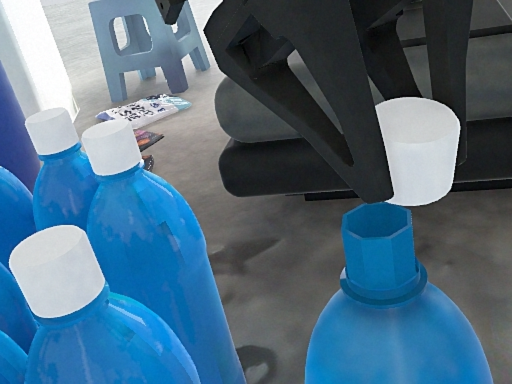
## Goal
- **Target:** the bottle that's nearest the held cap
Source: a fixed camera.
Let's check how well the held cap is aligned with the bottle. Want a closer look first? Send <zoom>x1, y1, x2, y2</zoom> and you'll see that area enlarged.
<zoom>302, 80, 512, 290</zoom>
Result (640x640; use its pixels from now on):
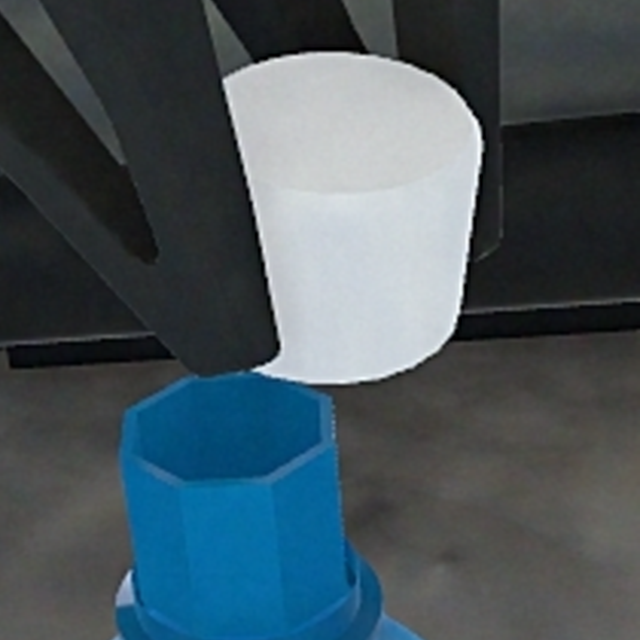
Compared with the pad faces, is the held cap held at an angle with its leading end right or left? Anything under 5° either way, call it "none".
none
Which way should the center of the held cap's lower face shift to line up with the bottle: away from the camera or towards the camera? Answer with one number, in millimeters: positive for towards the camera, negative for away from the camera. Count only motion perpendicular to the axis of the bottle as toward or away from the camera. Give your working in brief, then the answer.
Leading end at x=318, y=297, bottle at x=225, y=427
Gap along the axis ≈ 9.5 mm
Pushed straight on, it lands at x=324, y=367
Its miss has a component of 50.6 px away from the camera
Scale that way ≈ 4.52 px/mm
Offset = 50.6 / 4.52 = 11.2 mm
=> 11.2
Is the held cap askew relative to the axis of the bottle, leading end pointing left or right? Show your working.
Leading end at x=318, y=297
20 mm back along its center line: x=329, y=150
If it were straight, that would be at x=305, y=137
The difference has a component of 21.5 px right
At about 9.53 px/mm, that's 21.5 / 9.53 = 2.3 mm
Its upper end leans asin(2.3 / 20) = 7° that way, so its leading end points left
=> Left
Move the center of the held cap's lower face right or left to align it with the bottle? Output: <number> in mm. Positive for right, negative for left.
-11.7
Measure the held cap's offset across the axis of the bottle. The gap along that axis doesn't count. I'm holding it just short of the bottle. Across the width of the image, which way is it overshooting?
To the right.
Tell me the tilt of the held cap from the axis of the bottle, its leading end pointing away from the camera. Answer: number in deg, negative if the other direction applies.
10
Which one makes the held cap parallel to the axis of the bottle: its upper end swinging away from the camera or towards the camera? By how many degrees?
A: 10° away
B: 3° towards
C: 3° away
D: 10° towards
A
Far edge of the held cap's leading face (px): x=310, y=220
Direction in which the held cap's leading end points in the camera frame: [0.11, 0.77, 0.62]
